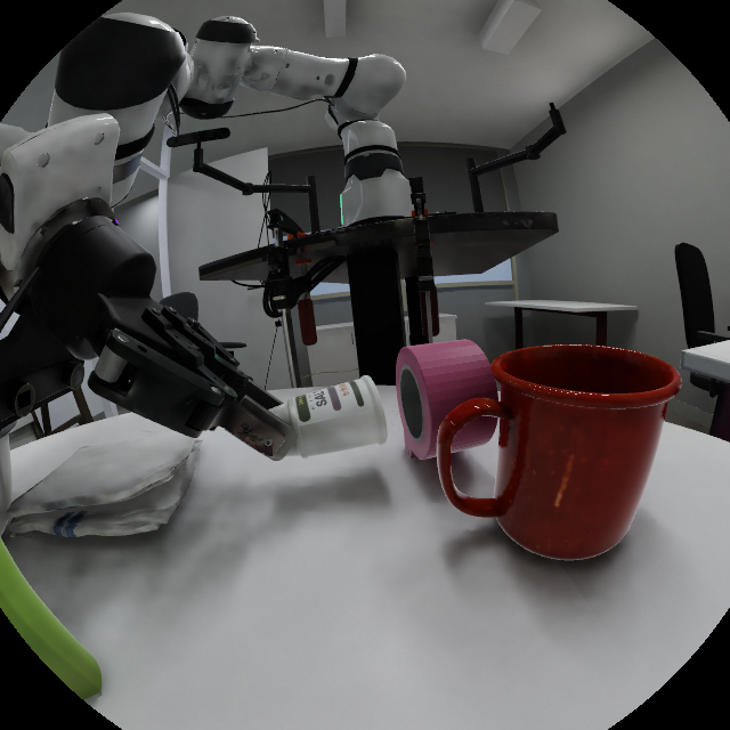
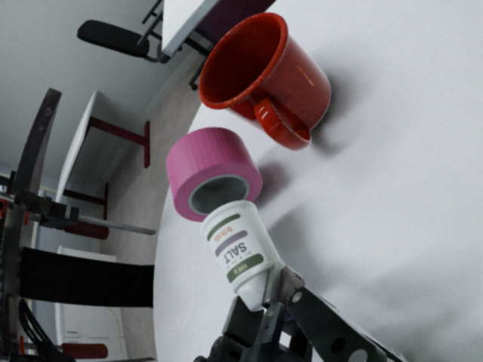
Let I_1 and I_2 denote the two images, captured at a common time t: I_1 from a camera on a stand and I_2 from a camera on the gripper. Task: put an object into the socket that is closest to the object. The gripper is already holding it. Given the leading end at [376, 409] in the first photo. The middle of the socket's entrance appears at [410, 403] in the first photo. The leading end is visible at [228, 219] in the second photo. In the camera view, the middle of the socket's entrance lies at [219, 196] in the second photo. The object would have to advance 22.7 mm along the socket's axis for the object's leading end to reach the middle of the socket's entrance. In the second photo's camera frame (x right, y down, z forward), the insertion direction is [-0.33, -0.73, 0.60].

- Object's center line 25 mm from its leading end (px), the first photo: [337, 419]
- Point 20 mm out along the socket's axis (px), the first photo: [380, 408]
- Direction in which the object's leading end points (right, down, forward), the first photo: [0.95, -0.23, 0.19]
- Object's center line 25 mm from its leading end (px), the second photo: [243, 247]
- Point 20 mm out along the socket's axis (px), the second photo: [227, 217]
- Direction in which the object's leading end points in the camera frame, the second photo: [-0.43, -0.70, 0.57]
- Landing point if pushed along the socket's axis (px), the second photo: [219, 196]
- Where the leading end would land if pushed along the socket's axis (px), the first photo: [410, 403]

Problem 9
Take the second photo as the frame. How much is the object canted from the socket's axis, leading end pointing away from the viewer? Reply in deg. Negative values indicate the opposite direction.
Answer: -1

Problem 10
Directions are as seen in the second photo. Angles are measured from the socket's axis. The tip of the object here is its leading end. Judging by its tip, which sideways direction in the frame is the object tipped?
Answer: Left
